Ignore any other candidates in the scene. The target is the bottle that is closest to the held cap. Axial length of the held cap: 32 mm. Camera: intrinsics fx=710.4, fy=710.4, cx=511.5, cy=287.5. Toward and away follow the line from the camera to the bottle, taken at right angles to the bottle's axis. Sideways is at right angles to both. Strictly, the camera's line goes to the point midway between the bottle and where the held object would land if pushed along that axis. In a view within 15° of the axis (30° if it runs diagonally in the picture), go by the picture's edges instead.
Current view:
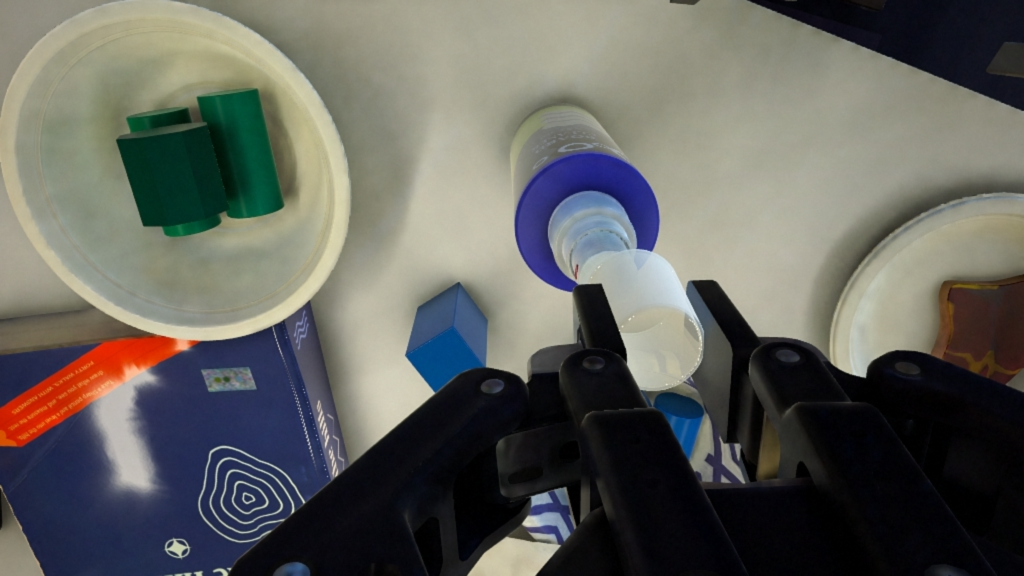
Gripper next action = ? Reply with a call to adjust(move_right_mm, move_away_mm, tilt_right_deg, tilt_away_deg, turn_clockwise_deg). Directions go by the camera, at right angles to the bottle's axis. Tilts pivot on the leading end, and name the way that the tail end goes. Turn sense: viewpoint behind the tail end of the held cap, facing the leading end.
adjust(-4.5, 0.7, 0, -1, 0)
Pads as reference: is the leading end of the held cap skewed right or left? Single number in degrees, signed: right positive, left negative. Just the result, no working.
0
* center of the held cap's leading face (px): [632, 293]
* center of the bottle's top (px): [608, 279]
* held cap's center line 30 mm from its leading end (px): [656, 346]
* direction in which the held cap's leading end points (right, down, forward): [-0.02, -0.39, 0.92]
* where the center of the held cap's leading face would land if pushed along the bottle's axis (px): [622, 271]
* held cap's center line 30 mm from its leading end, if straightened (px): [654, 345]
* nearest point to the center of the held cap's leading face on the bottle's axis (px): [616, 302]
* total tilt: 1 deg
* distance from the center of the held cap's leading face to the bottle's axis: 4.5 mm
